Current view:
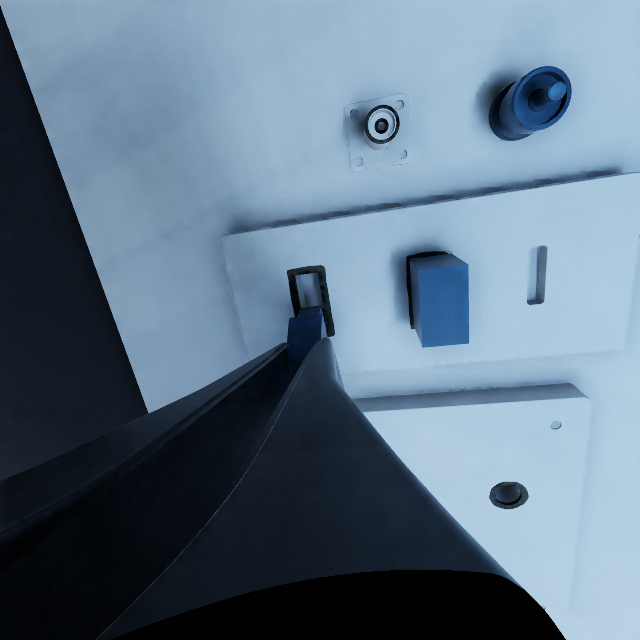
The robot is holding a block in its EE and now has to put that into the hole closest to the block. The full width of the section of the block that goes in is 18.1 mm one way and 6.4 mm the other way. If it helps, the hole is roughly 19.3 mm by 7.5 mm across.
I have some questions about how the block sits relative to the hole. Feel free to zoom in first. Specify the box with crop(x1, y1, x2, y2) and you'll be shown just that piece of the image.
crop(210, 210, 390, 390)
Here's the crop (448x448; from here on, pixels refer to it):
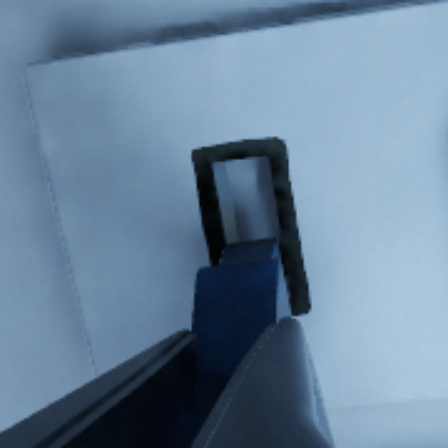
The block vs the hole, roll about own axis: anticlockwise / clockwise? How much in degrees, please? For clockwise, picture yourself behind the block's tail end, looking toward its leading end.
Anticlockwise, 1 degree
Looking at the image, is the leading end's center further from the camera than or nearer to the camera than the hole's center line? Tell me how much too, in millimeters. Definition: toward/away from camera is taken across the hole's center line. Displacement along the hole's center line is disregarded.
Further, 7.4 mm
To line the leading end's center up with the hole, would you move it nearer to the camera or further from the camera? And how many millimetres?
Nearer, 7.4 mm
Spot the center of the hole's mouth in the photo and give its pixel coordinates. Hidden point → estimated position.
(251, 233)
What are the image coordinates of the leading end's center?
(264, 306)
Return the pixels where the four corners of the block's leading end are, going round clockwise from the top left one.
(225, 243), (276, 236), (301, 366), (253, 371)
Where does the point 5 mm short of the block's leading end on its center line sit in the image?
(260, 325)
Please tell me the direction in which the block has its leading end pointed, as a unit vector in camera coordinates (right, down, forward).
[0.09, -0.41, 0.91]
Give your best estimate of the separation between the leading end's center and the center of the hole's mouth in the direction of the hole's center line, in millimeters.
3.4 mm
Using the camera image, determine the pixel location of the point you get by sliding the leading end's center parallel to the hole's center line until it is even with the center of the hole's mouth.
(267, 296)
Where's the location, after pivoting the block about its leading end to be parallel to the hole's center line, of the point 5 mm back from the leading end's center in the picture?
(259, 322)
